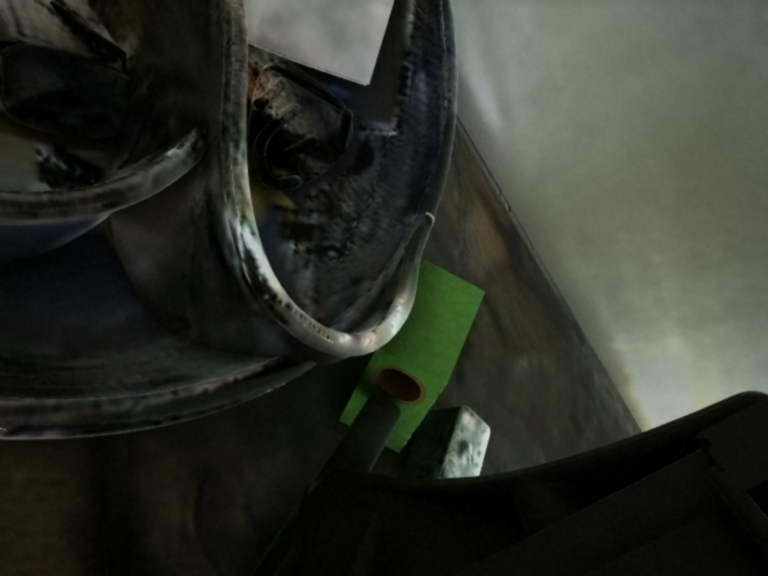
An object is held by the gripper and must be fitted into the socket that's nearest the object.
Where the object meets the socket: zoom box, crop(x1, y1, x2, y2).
crop(320, 320, 490, 490)
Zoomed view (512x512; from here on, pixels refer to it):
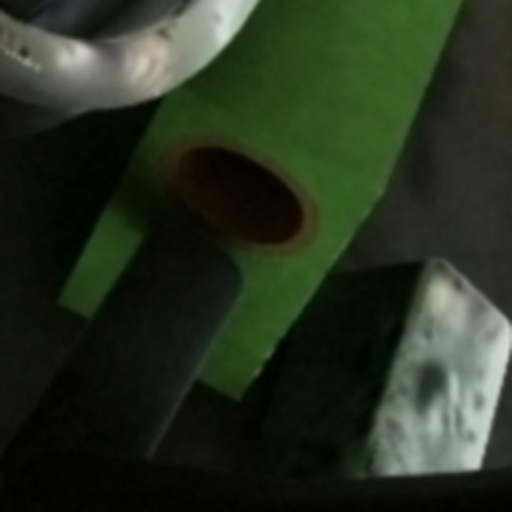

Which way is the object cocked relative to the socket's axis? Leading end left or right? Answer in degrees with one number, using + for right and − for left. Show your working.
Leading end at (200, 254)
20 mm back along its center line: (107, 407)
If it were straight, that would be at (125, 407)
The difference has a component of 16.7 px left
At about 10.62 px/mm, that's 16.7 / 10.62 = 1.6 mm
Its rear end leans asin(1.6 / 20) = 5° that way, so its leading end points right
Final answer: 5

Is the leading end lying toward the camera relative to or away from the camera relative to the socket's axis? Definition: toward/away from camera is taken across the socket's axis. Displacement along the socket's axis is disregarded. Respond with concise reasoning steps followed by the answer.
Leading end at (200, 254), socket at (237, 196)
Gap along the axis ≈ 1.3 mm
Pushed straight in, it lands at (205, 245)
Its miss has a component of 58.1 px away from the camera
Scale that way ≈ 6.28 px/mm
Offset = 58.1 / 6.28 = 9.3 mm
Final answer: Away

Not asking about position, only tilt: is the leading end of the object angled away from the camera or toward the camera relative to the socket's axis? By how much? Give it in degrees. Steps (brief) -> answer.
Leading end at (200, 254)
20 mm back along its center line: (107, 407)
If it were straight, that would be at (125, 407)
The difference has a component of 9.1 px away from the camera
At about 5.89 px/mm, that's 9.1 / 5.89 = 1.5 mm
Its rear end leans asin(1.5 / 20) = 4° that way, so its leading end points toward the camera
Final answer: Toward, 4°

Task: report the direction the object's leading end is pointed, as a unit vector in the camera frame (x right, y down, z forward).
[0.45, -0.61, 0.66]

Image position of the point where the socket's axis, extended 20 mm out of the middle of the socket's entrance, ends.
(163, 349)
